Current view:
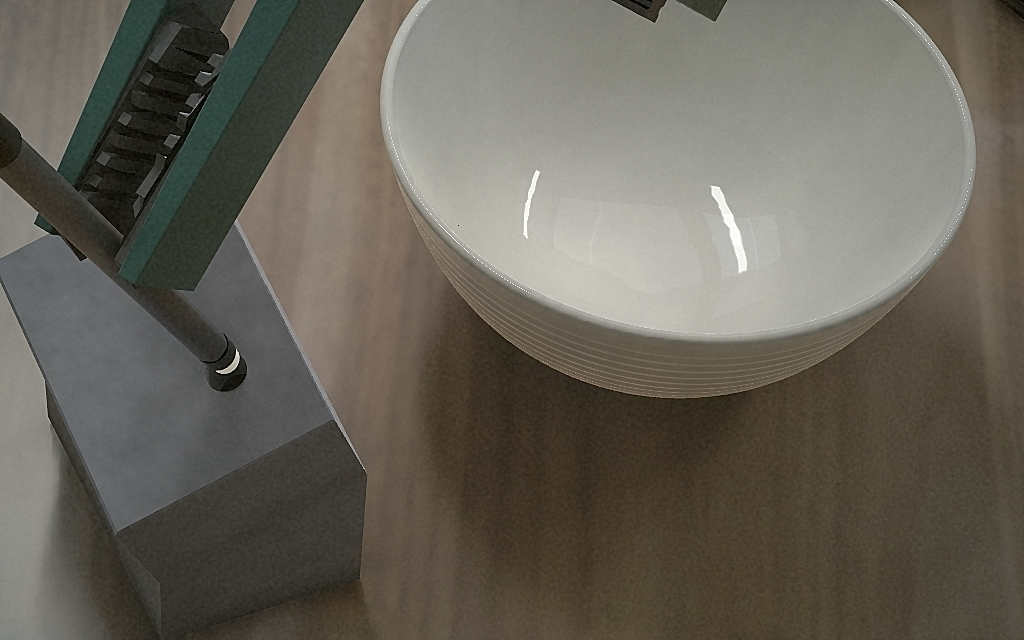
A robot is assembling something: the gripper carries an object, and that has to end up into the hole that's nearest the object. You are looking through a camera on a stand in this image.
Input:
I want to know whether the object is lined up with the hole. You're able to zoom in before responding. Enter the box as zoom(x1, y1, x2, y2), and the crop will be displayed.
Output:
zoom(170, 300, 290, 420)
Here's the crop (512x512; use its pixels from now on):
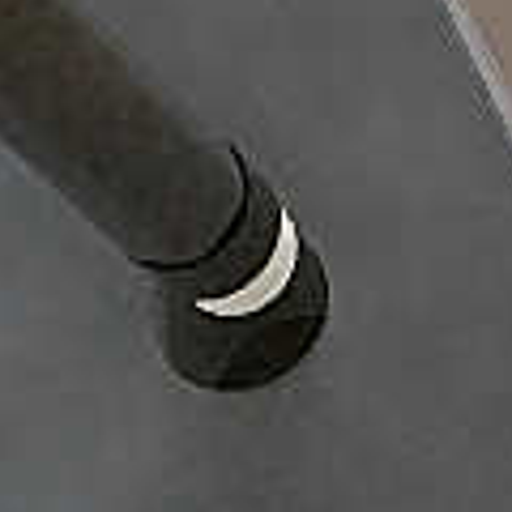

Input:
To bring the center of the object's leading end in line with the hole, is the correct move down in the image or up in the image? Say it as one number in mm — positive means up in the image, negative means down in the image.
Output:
-1.5

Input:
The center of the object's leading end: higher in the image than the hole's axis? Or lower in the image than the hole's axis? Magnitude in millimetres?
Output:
Higher, 1.5 mm

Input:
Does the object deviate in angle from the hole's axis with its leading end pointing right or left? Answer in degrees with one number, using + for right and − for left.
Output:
4

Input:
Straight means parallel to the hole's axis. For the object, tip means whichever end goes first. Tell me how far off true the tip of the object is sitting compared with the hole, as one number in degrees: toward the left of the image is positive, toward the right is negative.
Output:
-4°

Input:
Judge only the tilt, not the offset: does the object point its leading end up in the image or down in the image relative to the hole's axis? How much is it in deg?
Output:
Up, 5°

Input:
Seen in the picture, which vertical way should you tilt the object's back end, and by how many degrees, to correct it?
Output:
Up, 5°
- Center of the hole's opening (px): (239, 305)
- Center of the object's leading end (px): (240, 258)
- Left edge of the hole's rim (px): (148, 310)
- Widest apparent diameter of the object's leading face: 128 px
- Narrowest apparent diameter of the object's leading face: 114 px
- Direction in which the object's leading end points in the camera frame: [0.21, 0.31, 0.93]
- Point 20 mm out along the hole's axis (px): (134, 150)
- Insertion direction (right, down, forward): [0.15, 0.38, 0.91]
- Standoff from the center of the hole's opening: 2.2 mm
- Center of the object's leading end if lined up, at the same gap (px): (227, 288)
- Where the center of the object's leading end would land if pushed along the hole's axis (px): (251, 275)
